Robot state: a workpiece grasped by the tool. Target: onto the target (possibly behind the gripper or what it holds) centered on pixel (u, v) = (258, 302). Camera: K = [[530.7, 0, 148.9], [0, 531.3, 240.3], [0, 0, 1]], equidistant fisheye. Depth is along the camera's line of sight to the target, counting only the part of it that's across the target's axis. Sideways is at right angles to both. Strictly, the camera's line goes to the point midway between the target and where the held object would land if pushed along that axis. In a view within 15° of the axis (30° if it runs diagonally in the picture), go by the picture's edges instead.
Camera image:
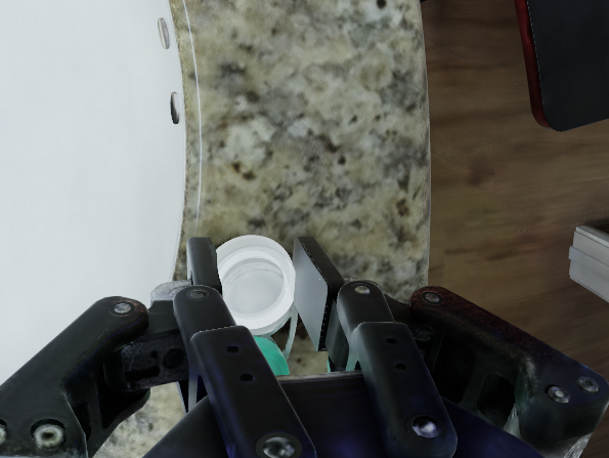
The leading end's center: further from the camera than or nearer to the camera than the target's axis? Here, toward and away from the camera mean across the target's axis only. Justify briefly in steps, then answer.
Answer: Leading end at (248, 279), target at (258, 302)
Gap along the axis ≈ 6.5 mm
Pushed straight on, it lands at (245, 272)
Its miss has a component of 33.2 px nearer to the camera
Scale that way ≈ 2.52 px/mm
Offset = 33.2 / 2.52 = 13.2 mm
Final answer: Nearer
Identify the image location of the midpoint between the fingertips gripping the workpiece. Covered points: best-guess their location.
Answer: (251, 261)
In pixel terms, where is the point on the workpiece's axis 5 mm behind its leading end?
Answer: (251, 284)
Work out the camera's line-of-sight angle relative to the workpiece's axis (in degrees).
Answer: 25°
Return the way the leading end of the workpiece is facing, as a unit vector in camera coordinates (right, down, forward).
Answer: [0.00, -0.32, 0.95]
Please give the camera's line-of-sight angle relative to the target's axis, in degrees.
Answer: 27°
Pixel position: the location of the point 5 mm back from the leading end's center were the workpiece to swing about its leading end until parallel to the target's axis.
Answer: (251, 284)
